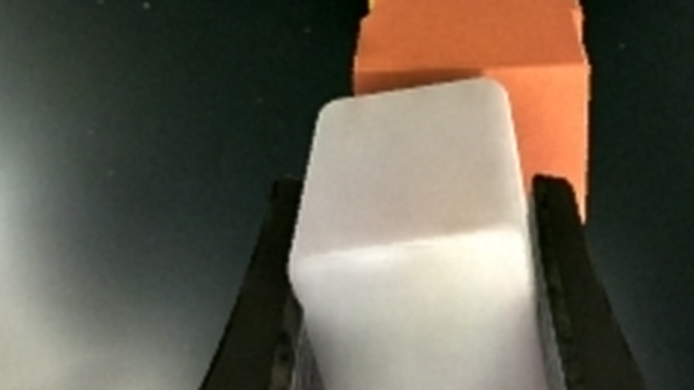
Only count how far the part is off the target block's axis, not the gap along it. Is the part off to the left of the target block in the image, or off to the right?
It's off to the left.
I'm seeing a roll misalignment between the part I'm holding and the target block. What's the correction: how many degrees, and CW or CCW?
8° CW
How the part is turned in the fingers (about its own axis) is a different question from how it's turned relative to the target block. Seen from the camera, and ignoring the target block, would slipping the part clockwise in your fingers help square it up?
Yes
